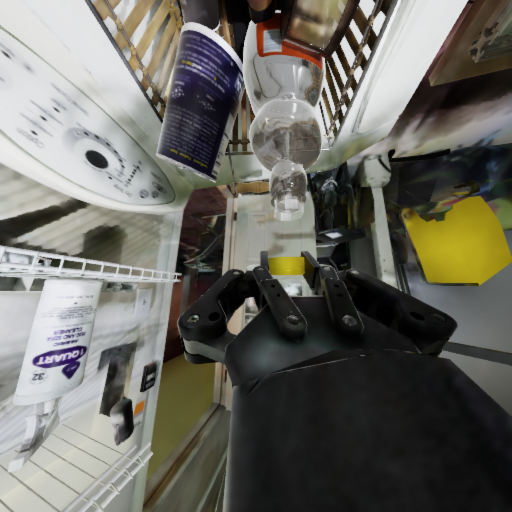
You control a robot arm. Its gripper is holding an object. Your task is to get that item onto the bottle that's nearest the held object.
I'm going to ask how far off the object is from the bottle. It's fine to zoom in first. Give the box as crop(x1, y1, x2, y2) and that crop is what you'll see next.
crop(230, 190, 330, 290)
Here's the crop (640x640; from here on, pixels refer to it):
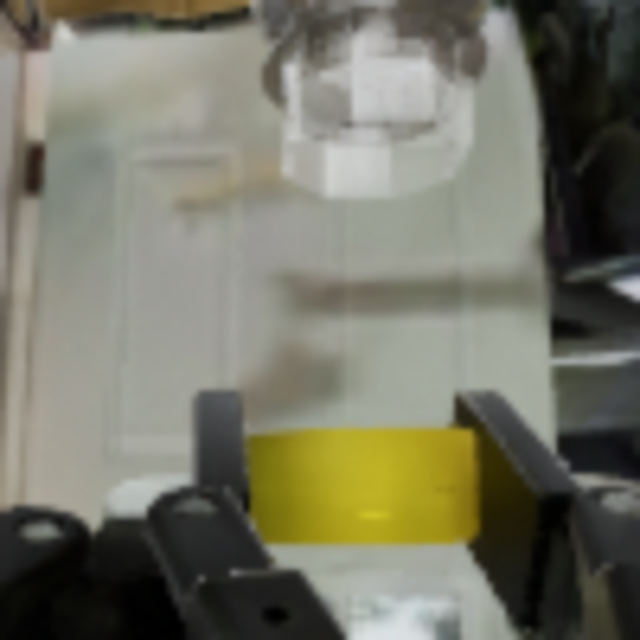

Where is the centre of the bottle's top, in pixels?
(374, 160)

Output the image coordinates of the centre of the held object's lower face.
(357, 434)

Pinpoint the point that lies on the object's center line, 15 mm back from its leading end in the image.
(360, 533)

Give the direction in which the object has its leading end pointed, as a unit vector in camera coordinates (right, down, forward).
[-0.02, -1.00, 0.07]

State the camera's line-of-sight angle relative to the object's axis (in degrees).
87 degrees

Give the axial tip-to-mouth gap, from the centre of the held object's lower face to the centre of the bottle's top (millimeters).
41.2 mm

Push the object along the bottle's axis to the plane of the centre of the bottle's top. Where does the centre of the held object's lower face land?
(354, 184)

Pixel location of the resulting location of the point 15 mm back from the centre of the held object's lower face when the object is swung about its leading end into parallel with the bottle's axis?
(359, 532)

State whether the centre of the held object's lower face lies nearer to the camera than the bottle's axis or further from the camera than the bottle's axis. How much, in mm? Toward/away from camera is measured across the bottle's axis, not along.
Further, 7.8 mm

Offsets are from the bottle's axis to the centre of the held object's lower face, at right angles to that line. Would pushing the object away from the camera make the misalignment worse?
Yes

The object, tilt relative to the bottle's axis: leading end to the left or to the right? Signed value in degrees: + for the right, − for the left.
-1

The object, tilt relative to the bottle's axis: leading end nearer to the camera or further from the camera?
Nearer

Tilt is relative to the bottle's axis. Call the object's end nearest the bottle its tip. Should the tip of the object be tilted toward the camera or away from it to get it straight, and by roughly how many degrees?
Away from the camera, 9°

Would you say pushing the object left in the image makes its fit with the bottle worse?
Yes

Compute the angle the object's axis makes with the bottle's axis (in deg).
9 degrees
